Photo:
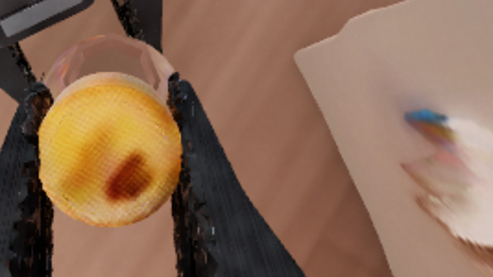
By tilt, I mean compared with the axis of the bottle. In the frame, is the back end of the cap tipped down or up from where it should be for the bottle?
down
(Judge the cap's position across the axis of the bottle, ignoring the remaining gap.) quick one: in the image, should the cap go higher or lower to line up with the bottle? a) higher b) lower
a
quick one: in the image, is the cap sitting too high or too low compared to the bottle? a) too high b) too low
b
